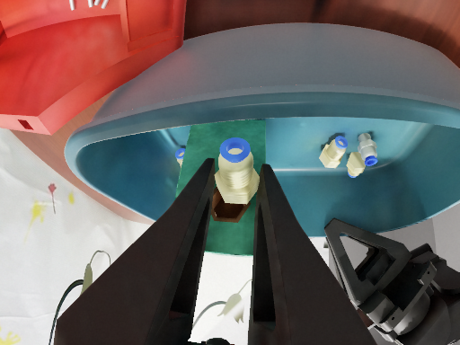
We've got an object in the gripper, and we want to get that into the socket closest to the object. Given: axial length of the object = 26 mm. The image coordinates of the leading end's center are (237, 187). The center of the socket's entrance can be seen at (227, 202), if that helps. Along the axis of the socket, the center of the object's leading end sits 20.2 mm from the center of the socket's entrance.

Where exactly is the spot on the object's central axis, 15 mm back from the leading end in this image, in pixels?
(236, 167)
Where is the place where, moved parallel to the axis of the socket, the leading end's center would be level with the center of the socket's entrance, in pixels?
(238, 202)
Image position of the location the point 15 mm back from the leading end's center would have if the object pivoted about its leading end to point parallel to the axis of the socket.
(236, 172)
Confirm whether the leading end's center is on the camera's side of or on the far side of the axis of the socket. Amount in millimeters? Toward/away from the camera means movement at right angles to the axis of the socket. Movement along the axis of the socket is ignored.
camera's side, 1.0 mm
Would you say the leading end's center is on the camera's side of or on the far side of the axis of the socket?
camera's side
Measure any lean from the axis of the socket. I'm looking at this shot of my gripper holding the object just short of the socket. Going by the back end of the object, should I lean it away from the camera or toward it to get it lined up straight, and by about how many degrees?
Toward the camera, 10°
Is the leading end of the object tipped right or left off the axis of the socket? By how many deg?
left, 2°
